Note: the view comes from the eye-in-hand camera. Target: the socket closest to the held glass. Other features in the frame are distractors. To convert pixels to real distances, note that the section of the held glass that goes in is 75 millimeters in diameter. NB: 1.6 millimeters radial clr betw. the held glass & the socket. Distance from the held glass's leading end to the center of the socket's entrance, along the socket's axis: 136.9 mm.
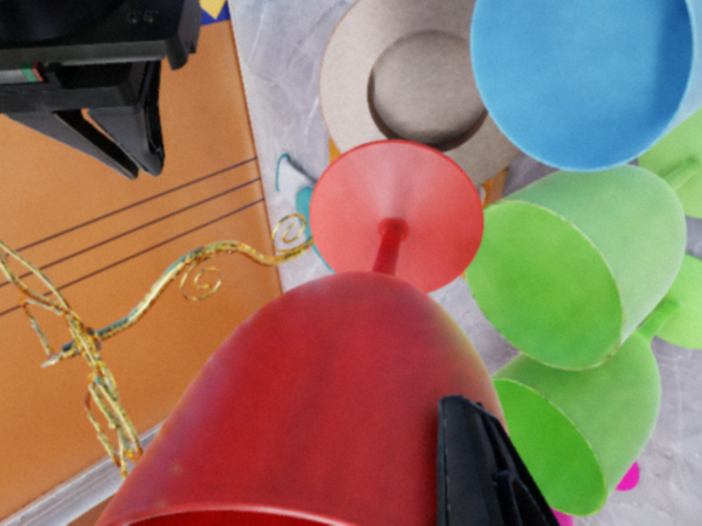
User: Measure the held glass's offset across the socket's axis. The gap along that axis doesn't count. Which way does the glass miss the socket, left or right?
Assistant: left
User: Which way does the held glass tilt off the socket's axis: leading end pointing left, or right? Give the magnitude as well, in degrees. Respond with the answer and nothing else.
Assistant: right, 1.2°
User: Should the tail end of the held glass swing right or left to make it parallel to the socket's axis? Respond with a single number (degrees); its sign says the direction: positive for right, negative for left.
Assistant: 1.2
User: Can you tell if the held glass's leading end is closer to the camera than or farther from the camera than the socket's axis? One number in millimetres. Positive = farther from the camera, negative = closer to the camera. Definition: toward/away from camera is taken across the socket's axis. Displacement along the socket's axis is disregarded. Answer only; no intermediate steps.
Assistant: 20
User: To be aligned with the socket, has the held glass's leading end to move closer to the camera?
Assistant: yes
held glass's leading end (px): x=395, y=222
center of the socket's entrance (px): x=428, y=95
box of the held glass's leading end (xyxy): [309, 138, 483, 294]
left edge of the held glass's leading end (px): x=310, y=209
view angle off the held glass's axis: 27.4°
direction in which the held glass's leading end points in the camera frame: [0.14, -0.47, 0.87]
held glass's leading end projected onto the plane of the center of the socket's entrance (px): x=412, y=124
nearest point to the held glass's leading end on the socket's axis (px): x=418, y=182
